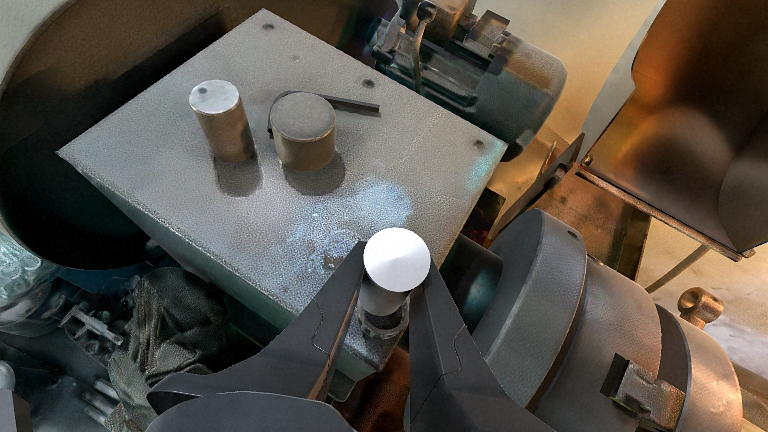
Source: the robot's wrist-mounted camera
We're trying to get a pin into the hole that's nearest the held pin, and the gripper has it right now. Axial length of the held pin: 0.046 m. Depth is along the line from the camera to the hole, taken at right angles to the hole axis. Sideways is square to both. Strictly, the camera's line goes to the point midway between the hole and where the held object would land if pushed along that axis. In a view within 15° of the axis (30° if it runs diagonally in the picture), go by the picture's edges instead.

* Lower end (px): (380, 292)
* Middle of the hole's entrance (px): (385, 306)
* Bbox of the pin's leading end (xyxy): [357, 270, 403, 316]
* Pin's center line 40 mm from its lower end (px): (394, 263)
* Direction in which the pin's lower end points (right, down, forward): [-0.12, 0.44, 0.89]
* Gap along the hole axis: 6.4 mm
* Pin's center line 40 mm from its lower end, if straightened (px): (396, 262)
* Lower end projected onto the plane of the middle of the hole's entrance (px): (378, 296)

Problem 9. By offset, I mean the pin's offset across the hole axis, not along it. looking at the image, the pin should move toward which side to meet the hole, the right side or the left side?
the right side

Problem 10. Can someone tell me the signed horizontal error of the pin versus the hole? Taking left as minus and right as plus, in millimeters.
-4.5 mm

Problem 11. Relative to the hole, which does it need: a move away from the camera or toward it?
toward

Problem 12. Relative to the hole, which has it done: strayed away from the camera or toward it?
away

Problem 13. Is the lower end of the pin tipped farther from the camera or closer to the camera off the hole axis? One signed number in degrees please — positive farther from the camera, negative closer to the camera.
1
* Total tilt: 1 degree
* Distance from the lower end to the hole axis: 5.0 mm
